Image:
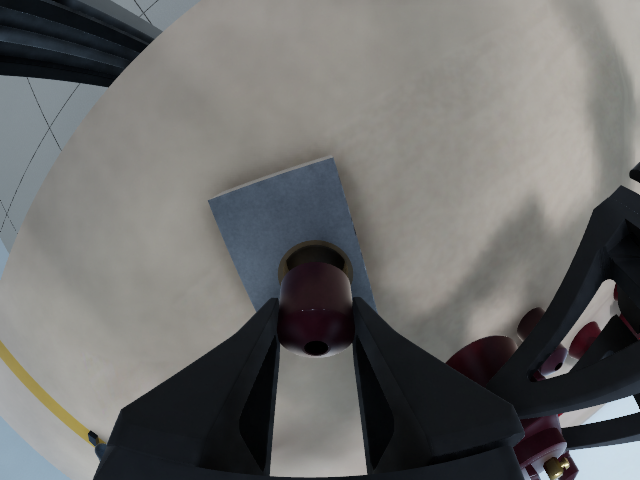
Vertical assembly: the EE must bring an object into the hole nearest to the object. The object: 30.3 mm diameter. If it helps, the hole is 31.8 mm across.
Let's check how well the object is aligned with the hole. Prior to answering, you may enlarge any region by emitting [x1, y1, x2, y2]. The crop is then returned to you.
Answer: [240, 210, 430, 400]
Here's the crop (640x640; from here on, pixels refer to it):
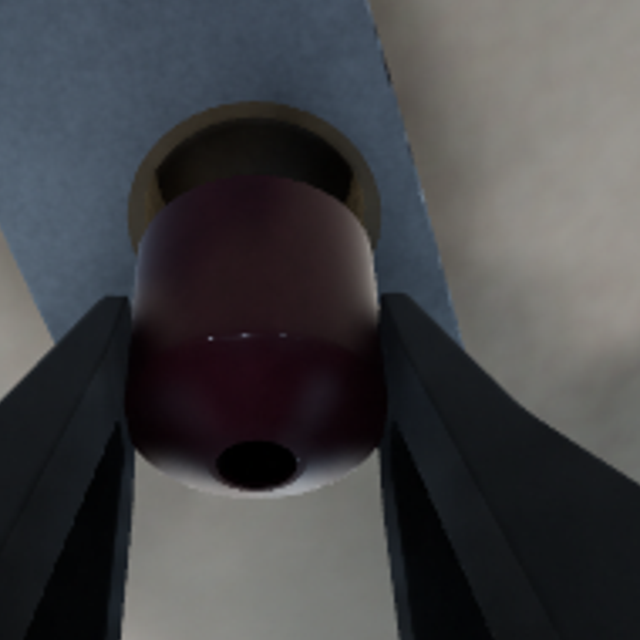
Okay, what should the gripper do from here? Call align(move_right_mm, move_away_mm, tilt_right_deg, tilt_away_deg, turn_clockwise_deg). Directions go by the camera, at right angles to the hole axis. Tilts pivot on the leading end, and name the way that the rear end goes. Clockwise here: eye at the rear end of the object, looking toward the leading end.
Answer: align(-0.1, 0.6, 0, -13, 0)
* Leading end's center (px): (254, 267)
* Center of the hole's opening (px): (254, 221)
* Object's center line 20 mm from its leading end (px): (255, 383)
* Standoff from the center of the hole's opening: 15 mm
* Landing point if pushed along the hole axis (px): (254, 218)
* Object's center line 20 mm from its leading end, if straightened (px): (254, 353)
